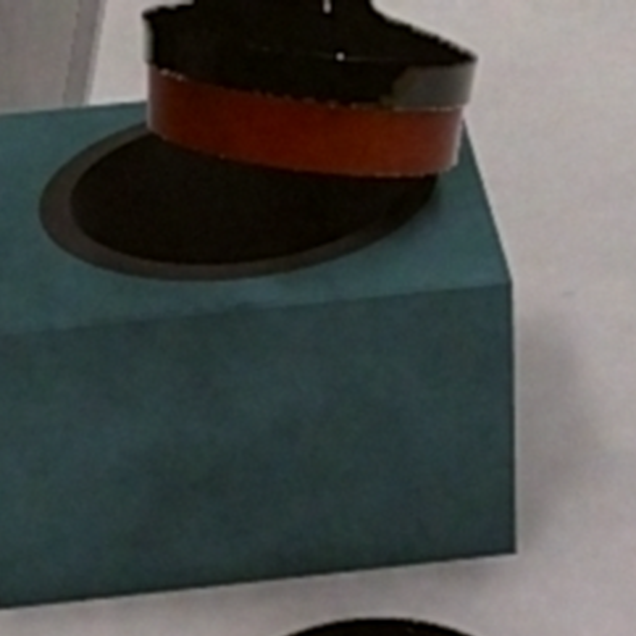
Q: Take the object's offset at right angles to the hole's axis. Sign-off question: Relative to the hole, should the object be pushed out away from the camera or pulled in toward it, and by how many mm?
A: Out away from the camera, 10.3 mm
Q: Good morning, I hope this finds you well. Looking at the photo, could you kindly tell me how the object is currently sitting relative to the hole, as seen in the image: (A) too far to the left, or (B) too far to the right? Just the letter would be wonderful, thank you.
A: B
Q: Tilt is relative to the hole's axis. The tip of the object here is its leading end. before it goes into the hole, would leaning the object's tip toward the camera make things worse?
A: yes
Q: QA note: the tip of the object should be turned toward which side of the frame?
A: Right
